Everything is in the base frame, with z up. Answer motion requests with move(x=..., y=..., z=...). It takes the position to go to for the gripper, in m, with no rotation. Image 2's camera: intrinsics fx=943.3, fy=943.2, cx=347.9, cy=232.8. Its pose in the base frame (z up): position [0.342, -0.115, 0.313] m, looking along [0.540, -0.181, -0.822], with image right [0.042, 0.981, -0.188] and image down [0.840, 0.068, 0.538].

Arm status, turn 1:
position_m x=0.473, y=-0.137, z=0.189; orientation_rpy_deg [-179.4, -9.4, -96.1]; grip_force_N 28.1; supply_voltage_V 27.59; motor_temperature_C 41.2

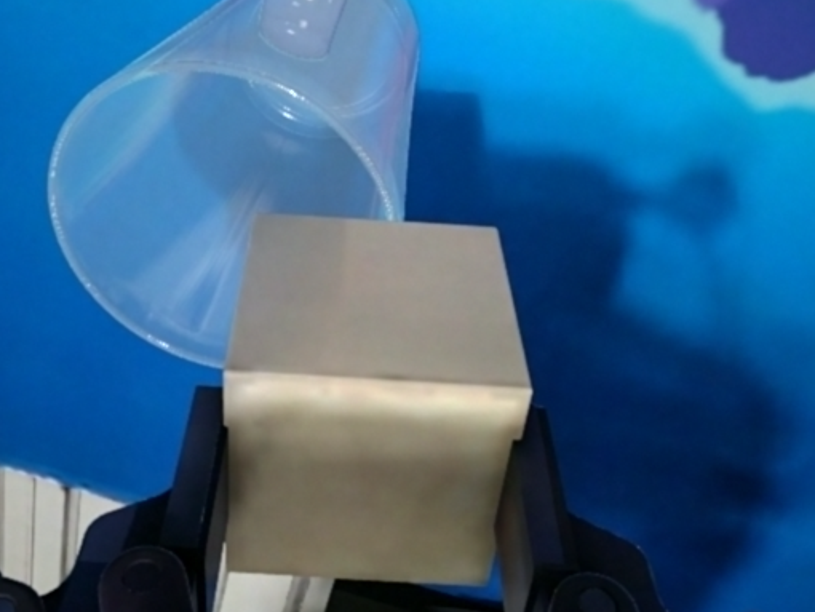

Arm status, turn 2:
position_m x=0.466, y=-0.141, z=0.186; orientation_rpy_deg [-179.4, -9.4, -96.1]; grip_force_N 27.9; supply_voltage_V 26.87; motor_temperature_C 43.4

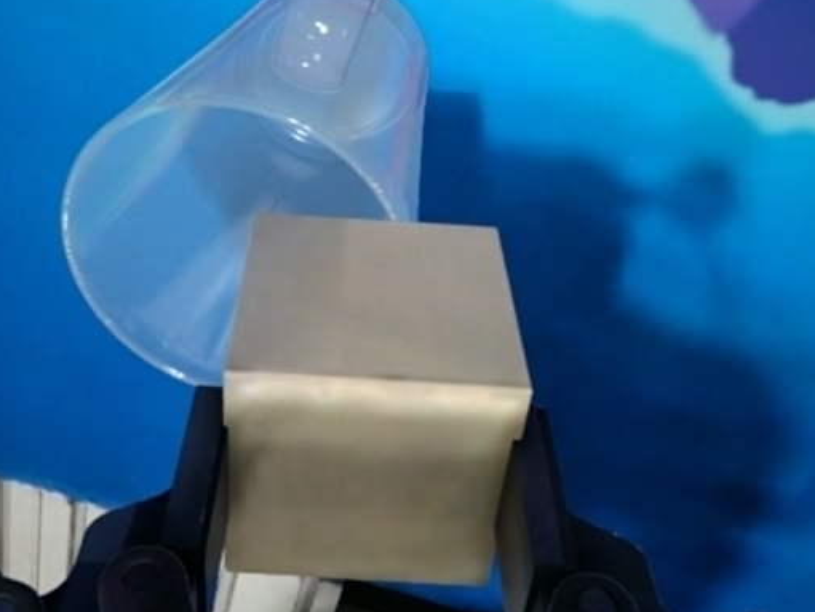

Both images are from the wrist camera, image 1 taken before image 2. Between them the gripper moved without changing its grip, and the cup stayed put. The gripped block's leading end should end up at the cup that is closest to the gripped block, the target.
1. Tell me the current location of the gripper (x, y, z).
x=0.466, y=-0.141, z=0.186
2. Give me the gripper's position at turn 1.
x=0.473, y=-0.137, z=0.189
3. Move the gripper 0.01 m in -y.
move(x=0.466, y=-0.151, z=0.186)
